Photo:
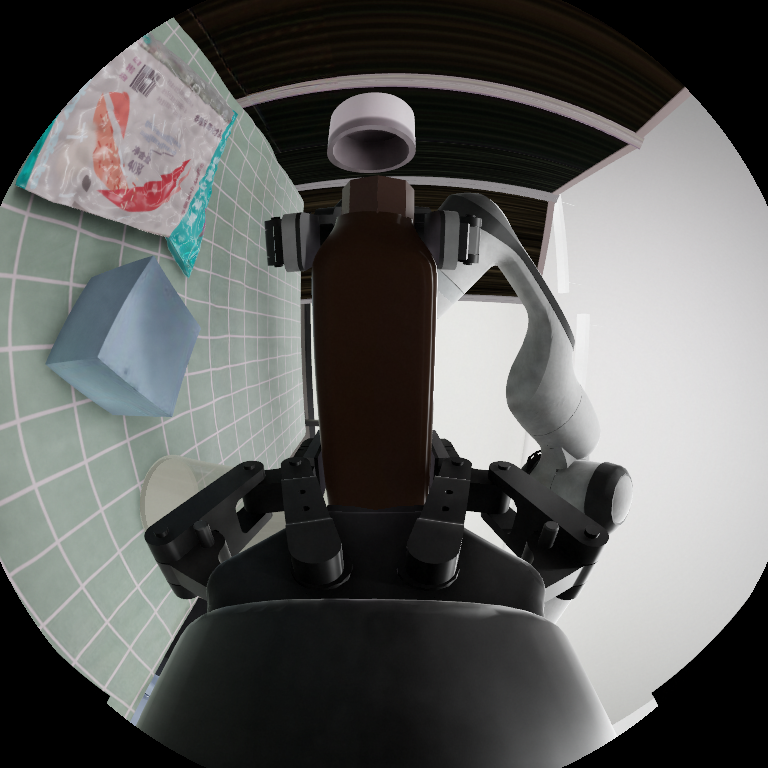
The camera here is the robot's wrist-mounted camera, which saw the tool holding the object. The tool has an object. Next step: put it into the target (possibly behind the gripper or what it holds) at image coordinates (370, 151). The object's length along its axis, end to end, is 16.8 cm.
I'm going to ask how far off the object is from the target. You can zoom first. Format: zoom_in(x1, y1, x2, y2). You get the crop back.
zoom_in(170, 20, 540, 390)
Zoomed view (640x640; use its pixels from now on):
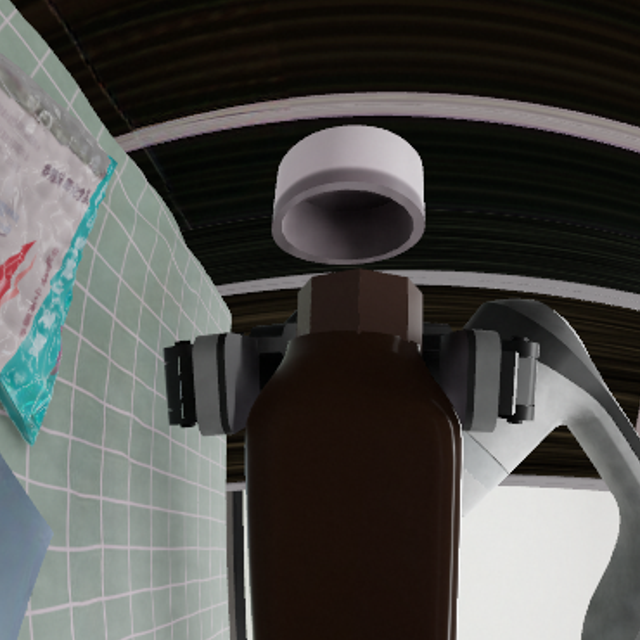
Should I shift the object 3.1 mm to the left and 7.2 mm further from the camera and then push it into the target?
Not yet. That move goes the wrong way. Tilt the object's tail end 7 deg nearer to the camera, pivoting on its leading end. Shift the object 3.1 mm to the left and 7.2 mm nearer to the camera. Then slide it straight in.
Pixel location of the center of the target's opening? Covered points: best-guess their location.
(347, 227)
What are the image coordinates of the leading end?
(360, 291)
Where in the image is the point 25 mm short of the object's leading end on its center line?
(359, 384)
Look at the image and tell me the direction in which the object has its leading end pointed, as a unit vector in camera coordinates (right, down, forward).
[0.01, -0.95, -0.30]
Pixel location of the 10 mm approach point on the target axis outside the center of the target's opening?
(347, 259)
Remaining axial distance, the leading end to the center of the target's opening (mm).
15.6 mm
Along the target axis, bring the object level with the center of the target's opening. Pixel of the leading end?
(360, 242)
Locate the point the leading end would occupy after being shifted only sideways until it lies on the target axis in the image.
(347, 278)
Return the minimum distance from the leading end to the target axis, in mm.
7.8
